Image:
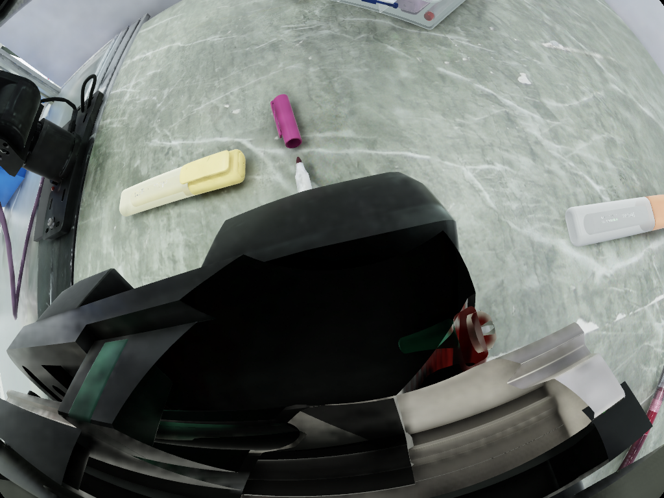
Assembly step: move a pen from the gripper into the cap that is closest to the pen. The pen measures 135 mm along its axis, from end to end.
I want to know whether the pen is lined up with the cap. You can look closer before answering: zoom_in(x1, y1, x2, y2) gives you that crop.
zoom_in(260, 130, 360, 230)
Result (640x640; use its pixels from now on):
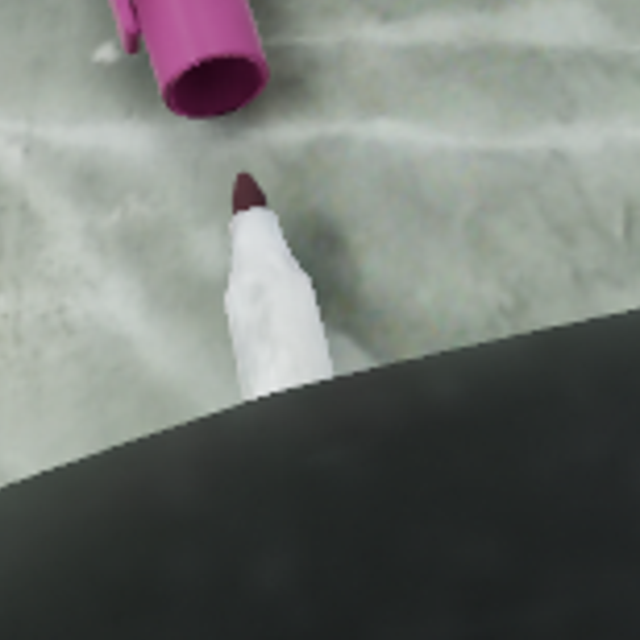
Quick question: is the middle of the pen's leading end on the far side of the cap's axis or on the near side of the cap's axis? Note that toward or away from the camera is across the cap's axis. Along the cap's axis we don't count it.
Near side
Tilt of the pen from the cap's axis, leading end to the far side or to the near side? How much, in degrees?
Far side, 3°
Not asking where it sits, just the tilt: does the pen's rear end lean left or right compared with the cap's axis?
Left
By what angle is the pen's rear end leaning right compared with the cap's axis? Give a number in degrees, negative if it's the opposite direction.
-4
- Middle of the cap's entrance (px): (216, 86)
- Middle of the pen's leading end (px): (242, 173)
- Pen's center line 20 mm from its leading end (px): (280, 351)
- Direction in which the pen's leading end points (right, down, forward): [-0.22, -0.93, 0.28]
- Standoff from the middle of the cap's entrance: 1.30 cm
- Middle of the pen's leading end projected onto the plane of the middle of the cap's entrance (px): (209, 69)
